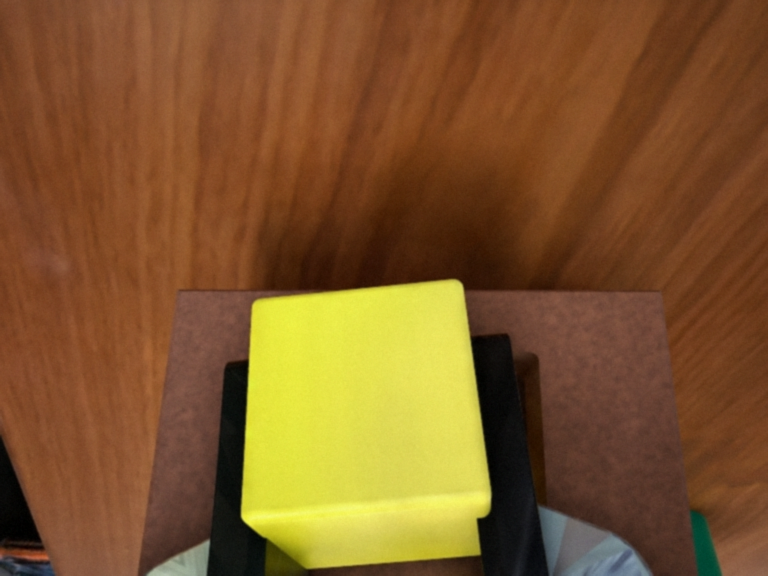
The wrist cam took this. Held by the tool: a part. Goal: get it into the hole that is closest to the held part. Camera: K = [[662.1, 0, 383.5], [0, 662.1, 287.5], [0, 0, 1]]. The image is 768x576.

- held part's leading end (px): (387, 463)
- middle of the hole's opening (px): (447, 446)
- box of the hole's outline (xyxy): [349, 350, 550, 554]
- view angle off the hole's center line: 7.0°
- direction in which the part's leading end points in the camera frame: [0.11, 0.54, 0.83]
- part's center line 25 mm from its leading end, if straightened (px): (376, 444)
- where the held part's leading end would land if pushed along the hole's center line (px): (389, 466)

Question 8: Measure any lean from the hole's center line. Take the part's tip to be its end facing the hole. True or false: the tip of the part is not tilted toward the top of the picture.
True

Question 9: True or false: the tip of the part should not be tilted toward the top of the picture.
False

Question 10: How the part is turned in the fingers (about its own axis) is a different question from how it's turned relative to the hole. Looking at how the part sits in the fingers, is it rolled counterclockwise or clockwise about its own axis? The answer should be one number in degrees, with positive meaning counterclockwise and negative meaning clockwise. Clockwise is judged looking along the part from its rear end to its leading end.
0.5

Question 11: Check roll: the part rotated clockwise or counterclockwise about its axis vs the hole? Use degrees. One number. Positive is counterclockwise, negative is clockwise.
5.3

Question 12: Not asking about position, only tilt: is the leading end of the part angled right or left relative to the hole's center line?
right

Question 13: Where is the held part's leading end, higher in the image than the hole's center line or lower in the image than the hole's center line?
lower
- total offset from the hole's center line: 10.3 mm
